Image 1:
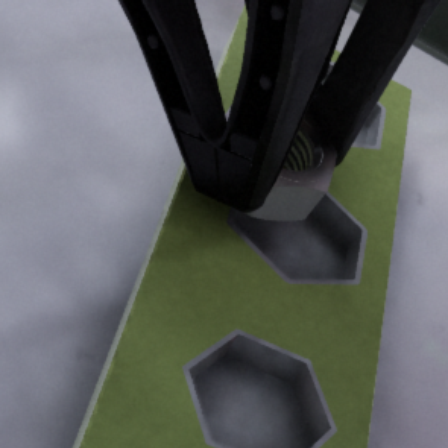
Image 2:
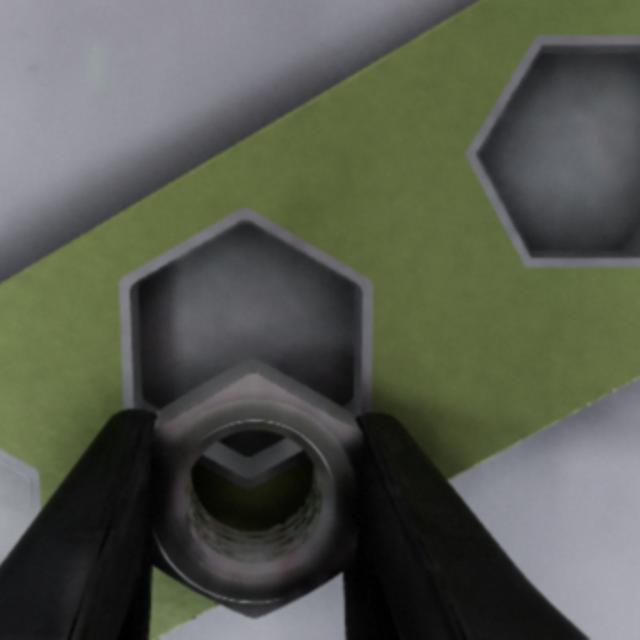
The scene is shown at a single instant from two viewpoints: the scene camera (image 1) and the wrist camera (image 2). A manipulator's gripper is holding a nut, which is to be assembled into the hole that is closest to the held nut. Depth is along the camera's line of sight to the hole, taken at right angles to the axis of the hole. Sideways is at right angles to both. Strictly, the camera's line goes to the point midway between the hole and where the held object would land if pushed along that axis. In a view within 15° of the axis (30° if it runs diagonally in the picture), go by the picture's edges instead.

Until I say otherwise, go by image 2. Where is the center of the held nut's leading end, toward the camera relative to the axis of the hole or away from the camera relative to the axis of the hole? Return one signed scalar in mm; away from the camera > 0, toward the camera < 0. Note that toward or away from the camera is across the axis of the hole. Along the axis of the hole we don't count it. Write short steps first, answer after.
Image 2: leading end at [252, 467], hole at [246, 352]
Image 1: leading end at [258, 175], hole at [300, 226]
Let g be the gap along the axis, d the offset away from image 2's camera, and s the offset to the right in image 2
s ≈ 0.7 mm
In image 2 it looks 13.6 mm out along the axis: 0.24 g + 0.97 d - 0.01 s = 13.6
In image 1 it looks 3.9 mm out along the axis: 0.77 g + 0.18 d - 0.61 s = 3.9
Solving: g = 2.5 mm, d = 13.4 mm
Final answer: +13.4

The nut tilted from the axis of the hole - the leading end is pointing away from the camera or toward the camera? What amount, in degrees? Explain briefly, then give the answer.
If it were straight, the nut would be seen about 21° from end-on
It's seen about 17° from end-on
Its rear end leans 21 - 17 = 4° toward the camera, so its leading end points away from the camera
Final answer: Away, 4°
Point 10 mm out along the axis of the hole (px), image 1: [321, 194]
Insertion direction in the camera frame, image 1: [-0.43, 0.54, 0.72]
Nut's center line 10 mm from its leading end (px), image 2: [254, 494]
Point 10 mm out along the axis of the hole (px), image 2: [246, 374]
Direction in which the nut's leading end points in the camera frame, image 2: [-0.01, -0.07, 1.00]
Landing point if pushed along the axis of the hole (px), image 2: [252, 459]
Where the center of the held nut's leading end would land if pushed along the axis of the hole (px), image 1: [254, 183]

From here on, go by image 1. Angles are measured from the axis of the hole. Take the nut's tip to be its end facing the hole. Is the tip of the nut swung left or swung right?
It's swung left.
